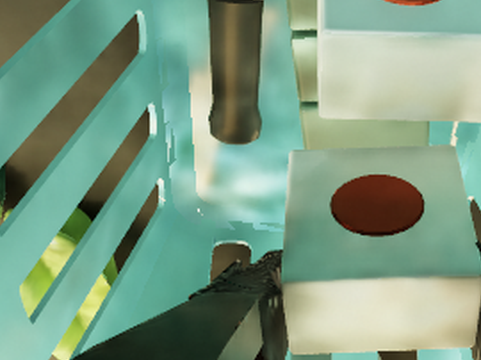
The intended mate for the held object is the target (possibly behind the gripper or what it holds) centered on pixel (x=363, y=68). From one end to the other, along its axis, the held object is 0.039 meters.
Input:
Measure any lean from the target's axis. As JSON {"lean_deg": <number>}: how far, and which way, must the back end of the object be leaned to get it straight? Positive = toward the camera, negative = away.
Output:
{"lean_deg": -4.5}

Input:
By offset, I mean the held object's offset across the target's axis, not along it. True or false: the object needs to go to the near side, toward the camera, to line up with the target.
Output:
True
